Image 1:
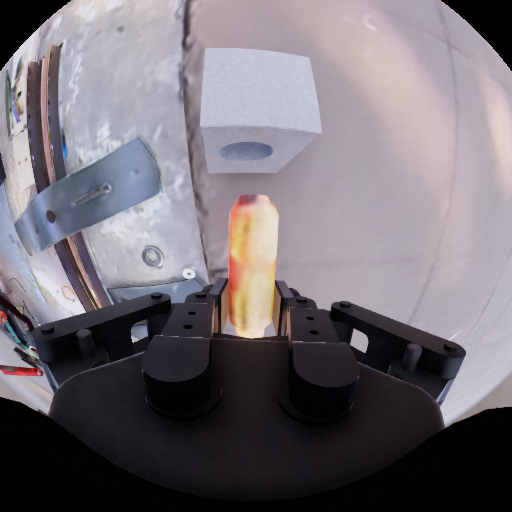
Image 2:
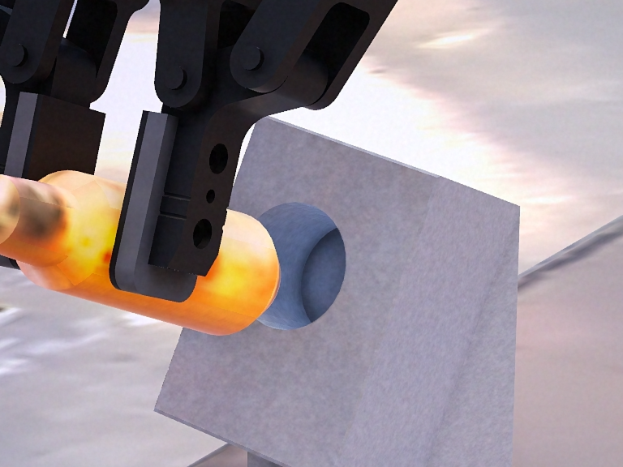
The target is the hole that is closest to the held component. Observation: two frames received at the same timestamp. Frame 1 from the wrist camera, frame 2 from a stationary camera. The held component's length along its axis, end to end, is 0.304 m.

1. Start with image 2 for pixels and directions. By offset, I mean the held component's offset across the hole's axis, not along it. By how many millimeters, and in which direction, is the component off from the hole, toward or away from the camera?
4.1 mm toward the camera

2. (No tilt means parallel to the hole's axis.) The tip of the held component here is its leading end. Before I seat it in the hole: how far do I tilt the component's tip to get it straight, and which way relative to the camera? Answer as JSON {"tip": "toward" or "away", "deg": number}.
{"tip": "away", "deg": 4}

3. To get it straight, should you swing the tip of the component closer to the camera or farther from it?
farther

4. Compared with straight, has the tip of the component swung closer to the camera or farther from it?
closer

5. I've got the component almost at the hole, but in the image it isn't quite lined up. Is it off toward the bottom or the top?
bottom

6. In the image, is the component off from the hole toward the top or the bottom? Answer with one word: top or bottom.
bottom

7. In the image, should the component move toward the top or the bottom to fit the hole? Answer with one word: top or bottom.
top
